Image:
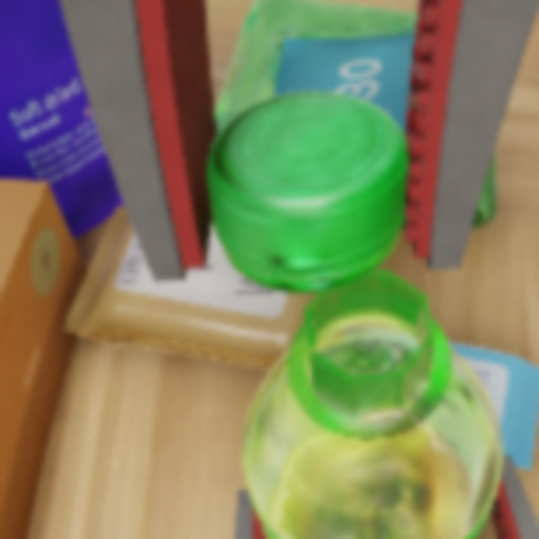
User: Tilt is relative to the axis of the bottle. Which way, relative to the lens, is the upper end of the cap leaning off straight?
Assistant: Away from the lens
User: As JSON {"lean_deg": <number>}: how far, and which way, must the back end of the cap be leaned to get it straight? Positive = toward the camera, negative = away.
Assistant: {"lean_deg": 10}
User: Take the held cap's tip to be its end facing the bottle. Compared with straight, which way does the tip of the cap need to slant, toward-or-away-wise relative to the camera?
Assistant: Away from the camera
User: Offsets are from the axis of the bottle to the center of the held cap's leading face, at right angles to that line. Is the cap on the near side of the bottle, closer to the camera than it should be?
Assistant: No
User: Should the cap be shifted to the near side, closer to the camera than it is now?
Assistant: Yes
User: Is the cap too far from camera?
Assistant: Yes
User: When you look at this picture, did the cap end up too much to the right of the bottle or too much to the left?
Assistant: left
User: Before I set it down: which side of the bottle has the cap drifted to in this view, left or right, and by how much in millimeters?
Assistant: Left, 9 millimeters
